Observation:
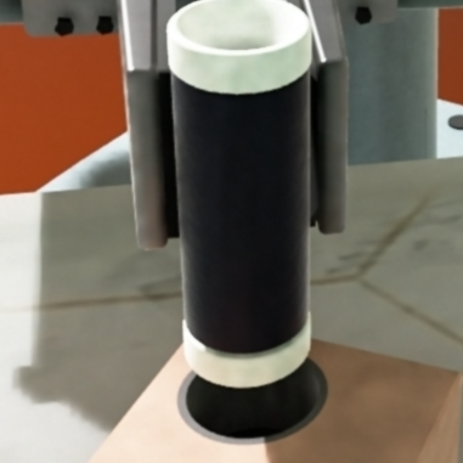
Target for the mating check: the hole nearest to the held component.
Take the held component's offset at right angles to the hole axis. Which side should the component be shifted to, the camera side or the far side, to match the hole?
The camera side, 2 mm.
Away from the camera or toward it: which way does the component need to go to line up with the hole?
toward
